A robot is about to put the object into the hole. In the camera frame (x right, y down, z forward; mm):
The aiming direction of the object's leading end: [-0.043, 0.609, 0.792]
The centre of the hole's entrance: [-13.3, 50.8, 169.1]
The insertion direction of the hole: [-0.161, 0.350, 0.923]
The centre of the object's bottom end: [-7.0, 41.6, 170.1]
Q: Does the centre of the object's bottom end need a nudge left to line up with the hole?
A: yes

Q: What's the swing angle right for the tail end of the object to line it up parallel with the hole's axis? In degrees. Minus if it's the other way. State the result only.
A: 6

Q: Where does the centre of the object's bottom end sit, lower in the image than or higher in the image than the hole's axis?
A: higher

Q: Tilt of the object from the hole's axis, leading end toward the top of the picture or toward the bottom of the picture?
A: down
